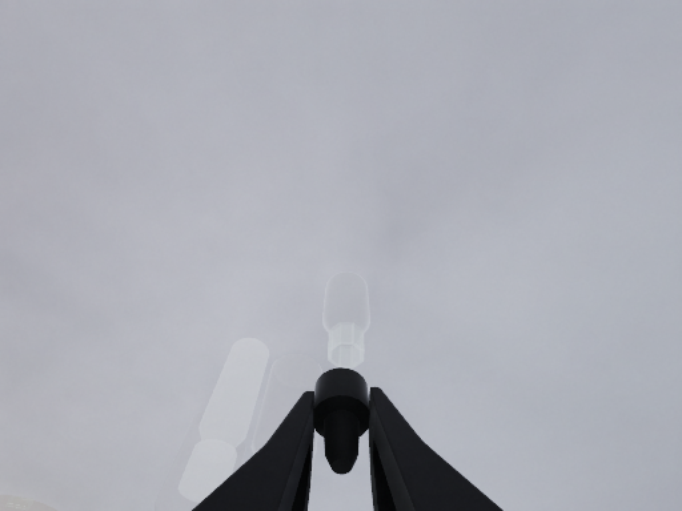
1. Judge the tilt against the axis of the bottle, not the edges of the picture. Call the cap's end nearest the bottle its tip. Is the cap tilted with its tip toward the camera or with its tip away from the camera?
It's tilted 9.8° with its tip away from the camera.

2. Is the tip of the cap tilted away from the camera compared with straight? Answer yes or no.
yes

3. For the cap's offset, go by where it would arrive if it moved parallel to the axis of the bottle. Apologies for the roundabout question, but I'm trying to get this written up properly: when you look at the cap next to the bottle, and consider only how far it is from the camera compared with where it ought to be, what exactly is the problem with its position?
It's too far from the camera

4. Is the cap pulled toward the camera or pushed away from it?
pushed

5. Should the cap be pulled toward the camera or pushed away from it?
pulled

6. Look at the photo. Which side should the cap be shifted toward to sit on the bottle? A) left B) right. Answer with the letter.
B

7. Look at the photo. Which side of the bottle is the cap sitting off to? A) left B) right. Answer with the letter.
A
